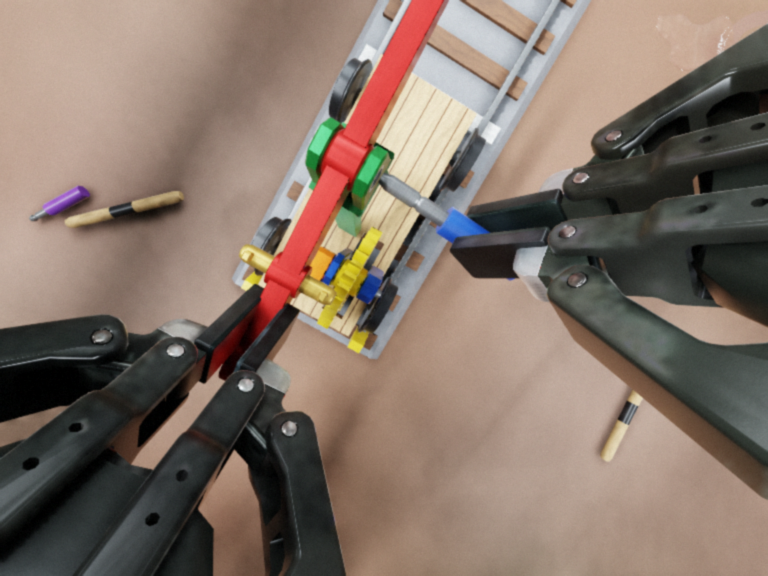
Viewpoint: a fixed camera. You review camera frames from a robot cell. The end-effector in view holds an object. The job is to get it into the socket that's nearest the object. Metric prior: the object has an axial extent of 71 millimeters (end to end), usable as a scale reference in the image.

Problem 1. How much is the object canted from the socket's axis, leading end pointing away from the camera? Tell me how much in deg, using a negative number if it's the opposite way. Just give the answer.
-5
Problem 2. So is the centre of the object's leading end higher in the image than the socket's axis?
yes
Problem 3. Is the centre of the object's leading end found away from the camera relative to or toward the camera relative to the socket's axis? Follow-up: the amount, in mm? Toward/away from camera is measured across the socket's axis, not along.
Hard to tell from this view: somewhere between 13.0 mm toward and 4.0 mm away. I'd look again from closer, or from another side.
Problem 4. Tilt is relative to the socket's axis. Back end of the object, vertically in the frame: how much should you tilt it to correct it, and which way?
3°, up
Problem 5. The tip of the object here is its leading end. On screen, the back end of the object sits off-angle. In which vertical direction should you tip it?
Up
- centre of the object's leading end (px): (380, 177)
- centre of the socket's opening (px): (376, 178)
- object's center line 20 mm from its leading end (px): (421, 204)
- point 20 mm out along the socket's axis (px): (419, 203)
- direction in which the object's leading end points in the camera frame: [-0.84, -0.51, -0.18]
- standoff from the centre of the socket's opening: 1.2 mm
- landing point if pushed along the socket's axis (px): (378, 175)
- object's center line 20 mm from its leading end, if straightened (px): (423, 202)
